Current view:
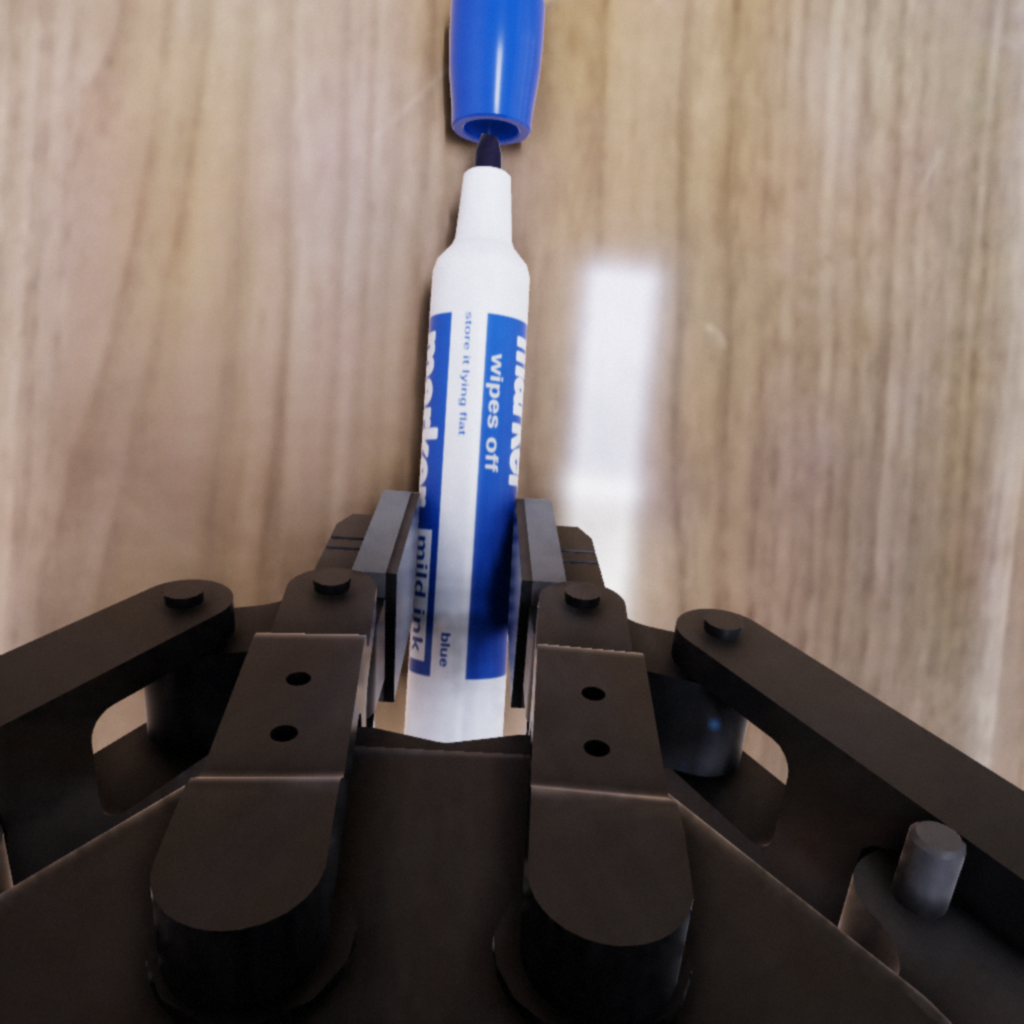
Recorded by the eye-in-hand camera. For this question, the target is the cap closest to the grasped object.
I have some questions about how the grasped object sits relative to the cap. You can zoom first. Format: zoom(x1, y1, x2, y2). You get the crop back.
zoom(400, 50, 640, 290)
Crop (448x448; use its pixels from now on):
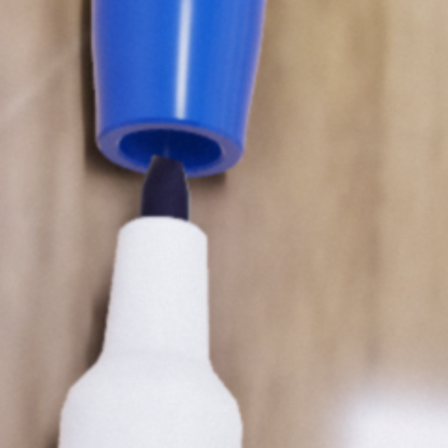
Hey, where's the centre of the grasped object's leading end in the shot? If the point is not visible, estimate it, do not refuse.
(162, 149)
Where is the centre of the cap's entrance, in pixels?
(170, 151)
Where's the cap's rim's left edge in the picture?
(118, 147)
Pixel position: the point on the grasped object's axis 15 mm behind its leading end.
(153, 299)
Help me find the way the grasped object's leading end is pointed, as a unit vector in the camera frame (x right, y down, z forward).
[0.06, -1.00, 0.01]
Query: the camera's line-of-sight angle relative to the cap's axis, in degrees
69°
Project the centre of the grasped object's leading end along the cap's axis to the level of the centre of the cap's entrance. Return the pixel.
(164, 128)
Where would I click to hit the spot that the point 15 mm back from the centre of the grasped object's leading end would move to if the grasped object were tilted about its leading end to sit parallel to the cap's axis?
(154, 302)
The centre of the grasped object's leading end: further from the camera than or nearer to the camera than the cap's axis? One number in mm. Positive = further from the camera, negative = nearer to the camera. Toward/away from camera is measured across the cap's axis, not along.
-5.8
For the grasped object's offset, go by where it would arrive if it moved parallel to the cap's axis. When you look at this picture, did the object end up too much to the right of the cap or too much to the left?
left
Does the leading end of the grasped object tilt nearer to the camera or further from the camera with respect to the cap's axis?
Further
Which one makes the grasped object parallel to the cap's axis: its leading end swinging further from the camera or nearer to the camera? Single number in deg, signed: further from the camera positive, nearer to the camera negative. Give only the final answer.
-4
